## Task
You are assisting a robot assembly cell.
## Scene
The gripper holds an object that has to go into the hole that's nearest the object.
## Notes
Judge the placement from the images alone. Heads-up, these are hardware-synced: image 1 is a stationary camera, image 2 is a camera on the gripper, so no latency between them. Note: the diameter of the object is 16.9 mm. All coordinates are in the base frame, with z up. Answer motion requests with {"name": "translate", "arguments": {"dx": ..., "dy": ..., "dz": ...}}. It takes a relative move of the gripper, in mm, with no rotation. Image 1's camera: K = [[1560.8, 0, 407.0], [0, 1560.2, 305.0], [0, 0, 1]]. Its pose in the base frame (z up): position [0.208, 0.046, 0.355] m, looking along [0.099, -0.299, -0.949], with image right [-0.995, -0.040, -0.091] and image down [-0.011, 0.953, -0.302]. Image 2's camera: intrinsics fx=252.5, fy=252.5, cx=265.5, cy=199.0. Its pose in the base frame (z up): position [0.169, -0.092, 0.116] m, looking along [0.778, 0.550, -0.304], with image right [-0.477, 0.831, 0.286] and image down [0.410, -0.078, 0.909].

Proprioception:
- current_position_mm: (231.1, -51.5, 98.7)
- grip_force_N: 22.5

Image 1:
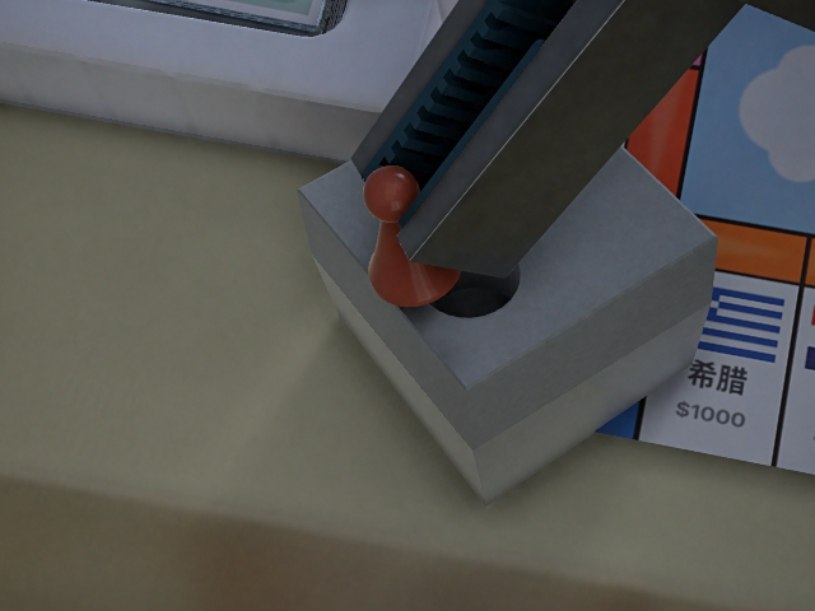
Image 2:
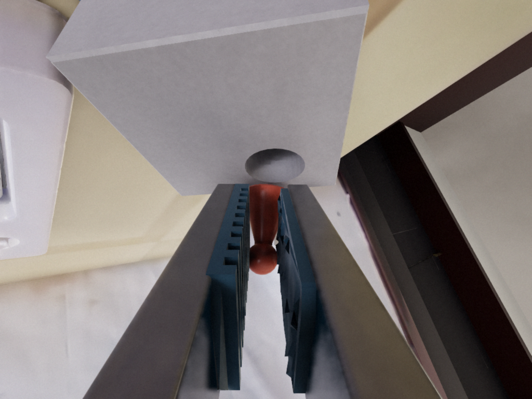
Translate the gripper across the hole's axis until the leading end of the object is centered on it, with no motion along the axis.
{"name": "translate", "arguments": {"dx": -9.2, "dy": -2.3, "dz": -0.6}}
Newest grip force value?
22.5 N
